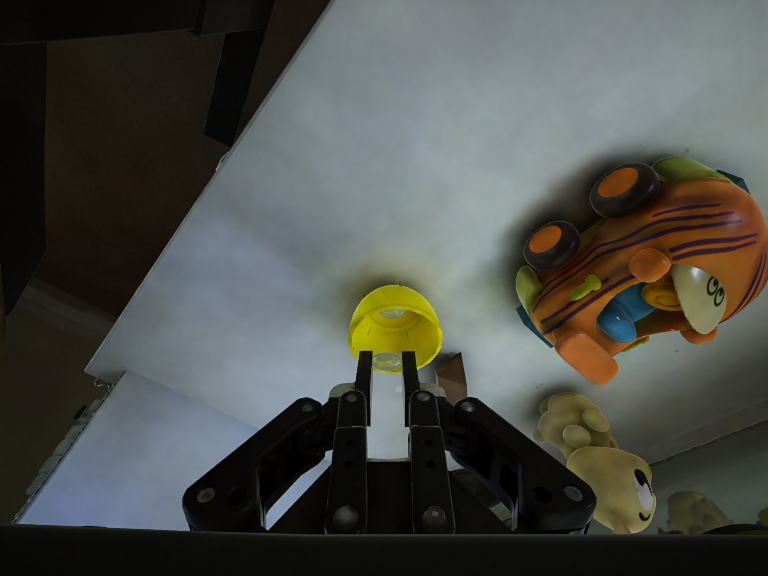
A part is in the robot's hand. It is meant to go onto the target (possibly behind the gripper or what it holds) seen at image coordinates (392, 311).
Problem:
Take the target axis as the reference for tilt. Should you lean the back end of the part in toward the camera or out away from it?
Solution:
toward

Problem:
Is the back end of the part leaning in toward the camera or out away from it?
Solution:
away

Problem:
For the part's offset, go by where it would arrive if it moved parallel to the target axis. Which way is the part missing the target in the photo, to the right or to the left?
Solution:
It's missing it to the left.

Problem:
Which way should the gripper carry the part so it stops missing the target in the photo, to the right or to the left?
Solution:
It should carry it to the right.

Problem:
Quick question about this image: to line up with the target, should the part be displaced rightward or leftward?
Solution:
It should be displaced rightward.

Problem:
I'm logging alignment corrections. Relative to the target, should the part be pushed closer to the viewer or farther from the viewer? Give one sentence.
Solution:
It should be pushed farther from the viewer.
